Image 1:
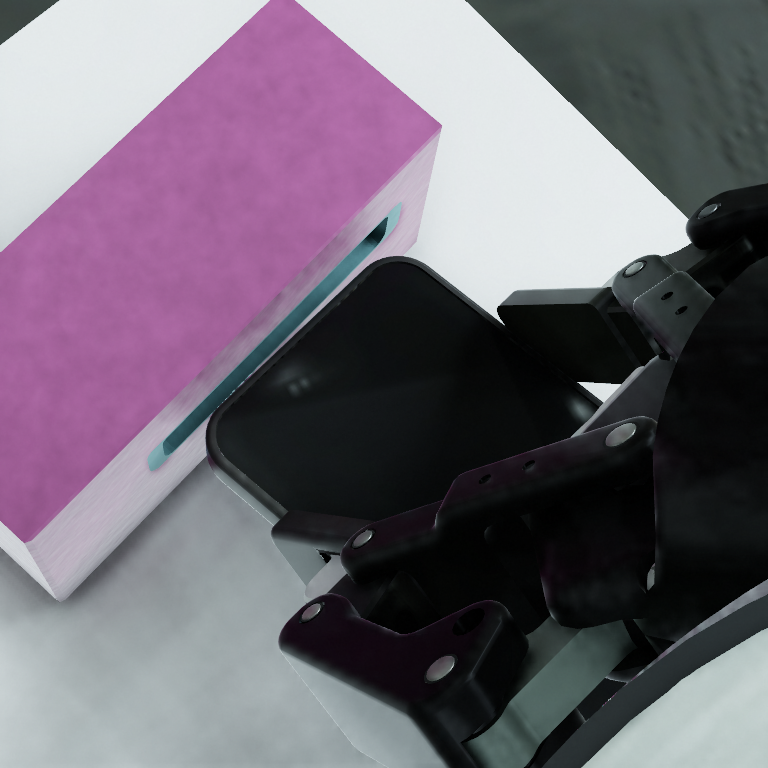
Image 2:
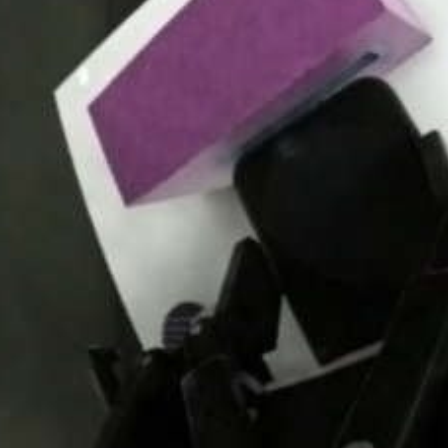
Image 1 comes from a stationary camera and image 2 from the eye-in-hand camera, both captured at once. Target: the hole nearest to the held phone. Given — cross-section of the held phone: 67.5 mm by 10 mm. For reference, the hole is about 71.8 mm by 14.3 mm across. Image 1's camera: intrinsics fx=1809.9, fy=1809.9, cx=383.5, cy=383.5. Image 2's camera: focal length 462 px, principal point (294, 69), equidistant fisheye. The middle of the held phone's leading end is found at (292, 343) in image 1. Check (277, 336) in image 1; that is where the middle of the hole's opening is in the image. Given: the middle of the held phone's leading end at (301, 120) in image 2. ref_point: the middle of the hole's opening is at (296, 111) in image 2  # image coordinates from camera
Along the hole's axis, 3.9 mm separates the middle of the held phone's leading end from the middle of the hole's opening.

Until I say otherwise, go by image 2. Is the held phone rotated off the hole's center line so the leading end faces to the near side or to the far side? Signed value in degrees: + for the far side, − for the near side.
+6
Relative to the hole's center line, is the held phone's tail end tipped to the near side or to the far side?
near side
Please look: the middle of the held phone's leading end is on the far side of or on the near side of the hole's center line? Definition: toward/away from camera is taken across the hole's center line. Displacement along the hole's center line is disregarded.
near side
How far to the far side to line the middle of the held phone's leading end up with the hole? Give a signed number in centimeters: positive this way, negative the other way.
+0.17
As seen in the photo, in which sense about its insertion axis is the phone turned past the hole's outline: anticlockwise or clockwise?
clockwise
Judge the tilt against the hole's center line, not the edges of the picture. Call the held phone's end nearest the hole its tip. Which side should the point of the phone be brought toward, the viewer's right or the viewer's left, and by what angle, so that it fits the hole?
The viewer's left, 2°
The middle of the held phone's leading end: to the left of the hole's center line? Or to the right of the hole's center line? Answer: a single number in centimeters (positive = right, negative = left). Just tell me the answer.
-0.01
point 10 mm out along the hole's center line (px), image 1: (311, 365)
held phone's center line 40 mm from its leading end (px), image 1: (430, 456)
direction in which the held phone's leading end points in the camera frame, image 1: [-0.75, -0.61, 0.26]
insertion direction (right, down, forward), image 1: [-0.74, -0.65, 0.15]
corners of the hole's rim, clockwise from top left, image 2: (218, 161), (368, 51), (381, 55), (240, 158)
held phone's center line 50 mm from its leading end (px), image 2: (366, 246)
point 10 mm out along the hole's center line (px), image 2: (310, 135)
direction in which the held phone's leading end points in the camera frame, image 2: [-0.42, -0.79, 0.44]
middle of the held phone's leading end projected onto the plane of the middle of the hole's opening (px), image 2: (295, 110)
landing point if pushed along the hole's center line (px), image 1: (279, 331)
